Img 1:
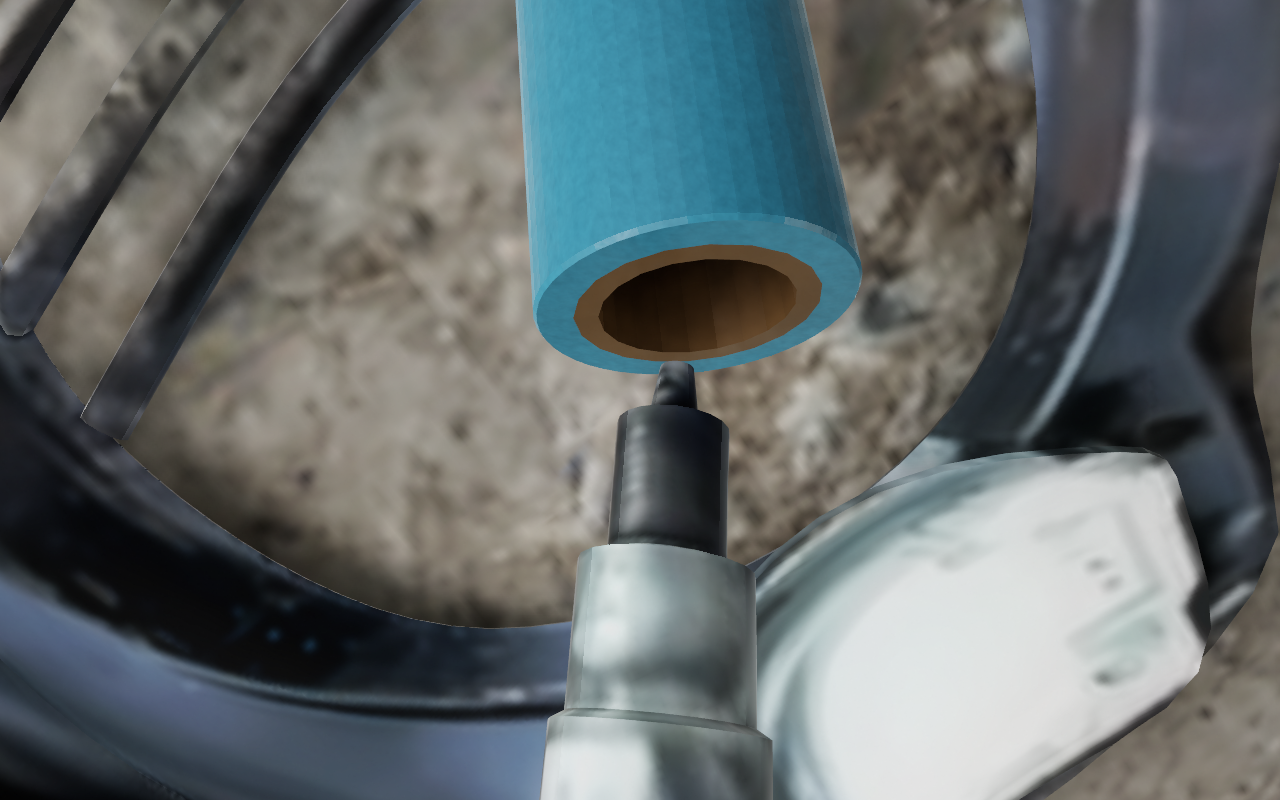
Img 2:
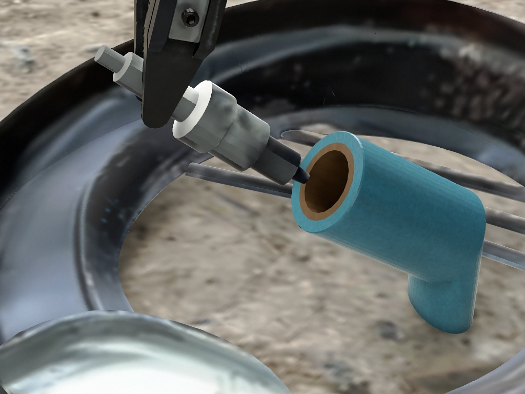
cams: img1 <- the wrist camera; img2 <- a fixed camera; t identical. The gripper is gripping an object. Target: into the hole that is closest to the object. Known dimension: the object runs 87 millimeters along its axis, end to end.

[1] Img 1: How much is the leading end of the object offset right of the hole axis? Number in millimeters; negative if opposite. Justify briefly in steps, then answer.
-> Leading end at [676, 368], hole at [697, 310]
Gap along the axis ≈ 5.5 mm
Pushed straight in, it lands at [671, 325]
Its miss has a component of 27.3 px left
Scale that way ≈ 8.63 px/mm
Offset = 27.3 / 8.63 = 3.2 mm
So: -3.2
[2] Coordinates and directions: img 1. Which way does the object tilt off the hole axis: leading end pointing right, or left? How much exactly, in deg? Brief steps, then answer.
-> Leading end at [676, 368]
30 mm back along its center line: [665, 633]
If it were straight, that would be at [709, 635]
The difference has a component of 42.8 px left
At about 9.85 px/mm, that's 42.8 / 9.85 = 4.3 mm
Its rear end leans asin(4.3 / 30) = 8° that way, so its leading end points right
So: 8 deg right
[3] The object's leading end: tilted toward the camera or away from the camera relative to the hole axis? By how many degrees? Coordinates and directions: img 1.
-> 5 deg away
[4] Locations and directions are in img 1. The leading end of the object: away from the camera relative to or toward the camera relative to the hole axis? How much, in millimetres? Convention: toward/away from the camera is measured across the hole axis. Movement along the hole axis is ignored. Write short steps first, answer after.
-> Img 1: leading end at [676, 368], hole at [697, 310]
Img 2: leading end at [306, 179], hole at [326, 181]
Let g be the gap along the axis, d the offset away from img 1's camera, and s the offset to the right in img 1
s ≈ -3.2 mm
In img 1 it looks 6.2 mm out along the axis: 0.89 g + 0.45 d + 0.01 s = 6.2
In img 2 it looks 2.1 mm across the axis (down is positive): 0.98 d + 0.22 s = 2.1
Solving: g = 5.6 mm, d = 2.9 mm
So: 2.9 mm away
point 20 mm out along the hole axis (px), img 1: [720, 478]
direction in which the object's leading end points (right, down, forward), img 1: [0.06, -0.90, 0.43]
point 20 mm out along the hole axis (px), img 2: [282, 161]
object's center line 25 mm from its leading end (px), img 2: [250, 144]
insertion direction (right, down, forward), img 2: [0.76, 0.32, 0.56]
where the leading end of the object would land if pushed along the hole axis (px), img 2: [317, 184]
